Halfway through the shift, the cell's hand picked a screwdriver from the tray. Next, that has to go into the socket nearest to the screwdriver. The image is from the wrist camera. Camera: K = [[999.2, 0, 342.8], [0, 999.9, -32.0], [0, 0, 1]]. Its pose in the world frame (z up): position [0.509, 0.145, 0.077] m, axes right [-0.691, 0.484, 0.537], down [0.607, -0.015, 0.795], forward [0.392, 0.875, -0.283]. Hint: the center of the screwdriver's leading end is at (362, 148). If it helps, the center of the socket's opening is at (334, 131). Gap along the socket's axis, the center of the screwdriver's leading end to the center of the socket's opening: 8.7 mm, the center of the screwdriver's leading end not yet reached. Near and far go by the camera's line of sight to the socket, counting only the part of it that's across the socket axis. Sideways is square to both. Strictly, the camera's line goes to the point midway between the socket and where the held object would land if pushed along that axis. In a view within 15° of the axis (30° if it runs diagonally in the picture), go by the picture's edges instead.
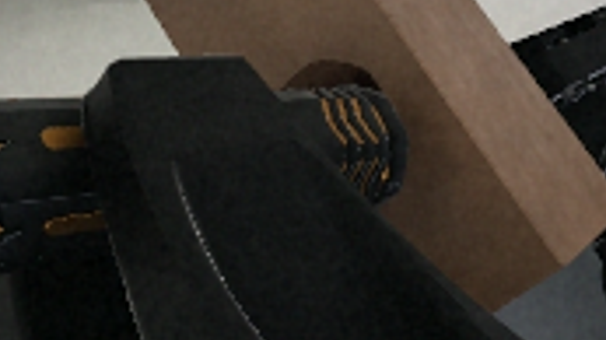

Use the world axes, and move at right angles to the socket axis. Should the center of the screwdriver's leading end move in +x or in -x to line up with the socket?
+x

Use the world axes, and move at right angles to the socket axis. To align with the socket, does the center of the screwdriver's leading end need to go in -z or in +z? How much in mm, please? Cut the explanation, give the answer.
-z, 6.4 mm

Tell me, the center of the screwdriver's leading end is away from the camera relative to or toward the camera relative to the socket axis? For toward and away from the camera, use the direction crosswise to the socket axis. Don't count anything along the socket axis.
Toward

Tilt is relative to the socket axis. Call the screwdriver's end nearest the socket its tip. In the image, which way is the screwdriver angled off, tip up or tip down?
Tip down

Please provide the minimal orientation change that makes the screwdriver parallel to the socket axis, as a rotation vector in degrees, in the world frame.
[-12, 0, -7]

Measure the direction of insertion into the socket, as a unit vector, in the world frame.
[0.00, 1.00, 0.00]

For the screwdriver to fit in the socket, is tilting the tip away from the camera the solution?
Yes

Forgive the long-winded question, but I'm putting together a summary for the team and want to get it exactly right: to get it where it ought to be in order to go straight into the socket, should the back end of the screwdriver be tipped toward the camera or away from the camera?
Toward

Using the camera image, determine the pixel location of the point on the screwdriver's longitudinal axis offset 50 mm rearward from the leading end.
(82, 176)

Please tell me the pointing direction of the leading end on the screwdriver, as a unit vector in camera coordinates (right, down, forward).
[0.66, 0.07, 0.75]

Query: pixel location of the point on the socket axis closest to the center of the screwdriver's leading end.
(306, 140)

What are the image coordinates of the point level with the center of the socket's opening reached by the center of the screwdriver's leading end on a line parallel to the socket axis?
(387, 139)
